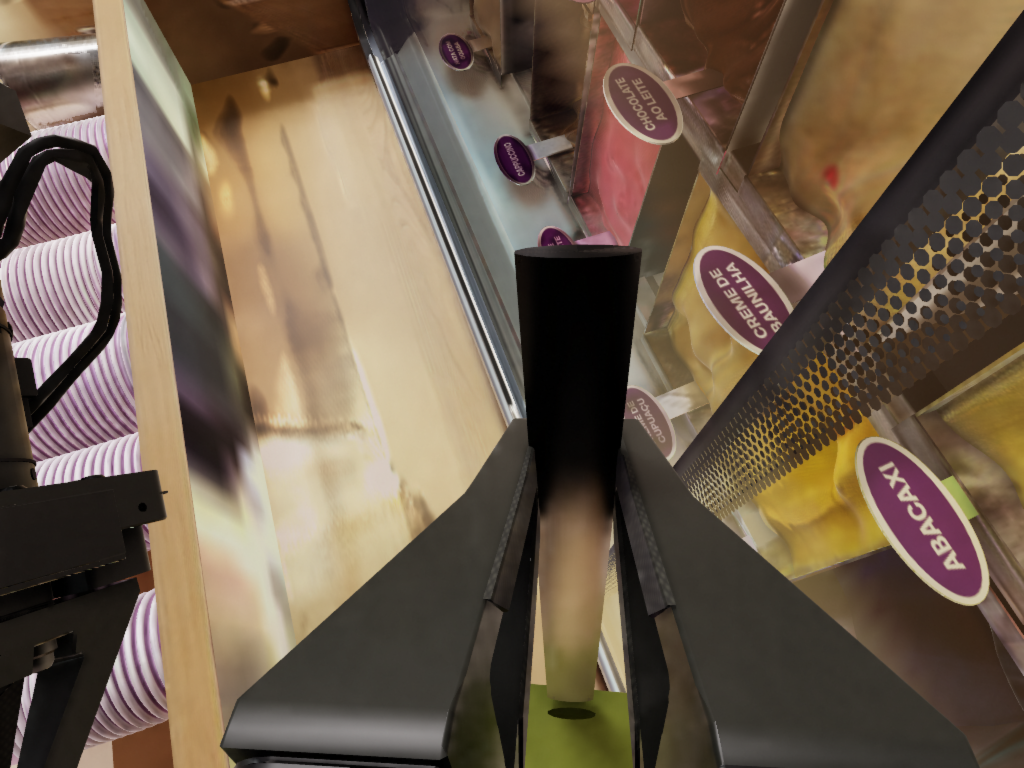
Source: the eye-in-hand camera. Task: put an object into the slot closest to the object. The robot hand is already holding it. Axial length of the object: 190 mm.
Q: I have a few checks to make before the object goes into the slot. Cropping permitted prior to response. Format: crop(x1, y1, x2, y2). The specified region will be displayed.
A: crop(530, 630, 630, 730)
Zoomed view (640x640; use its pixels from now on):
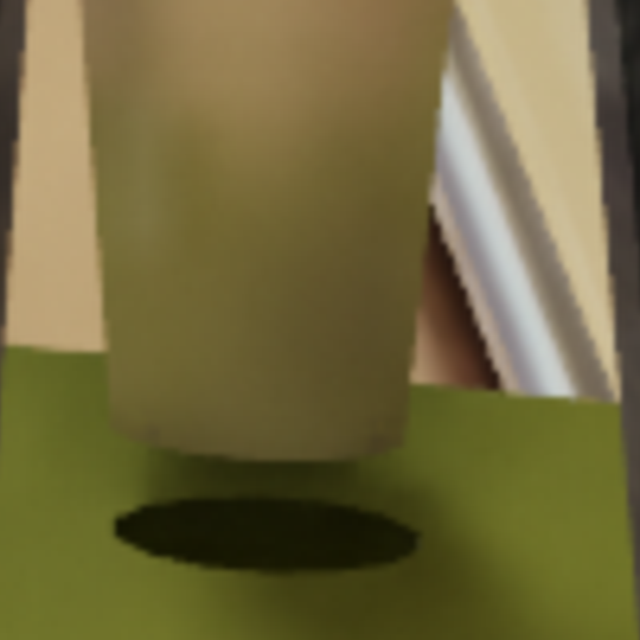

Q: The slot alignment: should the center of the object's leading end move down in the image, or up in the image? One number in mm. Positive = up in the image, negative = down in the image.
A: -5

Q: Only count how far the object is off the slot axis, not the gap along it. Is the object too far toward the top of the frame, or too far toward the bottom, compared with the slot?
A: Too far toward the top

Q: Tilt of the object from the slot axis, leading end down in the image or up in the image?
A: Down

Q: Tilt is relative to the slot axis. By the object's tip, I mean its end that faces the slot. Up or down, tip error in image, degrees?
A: Down 6°
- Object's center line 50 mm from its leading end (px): x=262, y=106
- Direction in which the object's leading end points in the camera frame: [0.07, 0.68, 0.73]
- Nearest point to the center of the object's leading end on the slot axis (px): x=266, y=522
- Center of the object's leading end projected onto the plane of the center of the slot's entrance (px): x=257, y=444
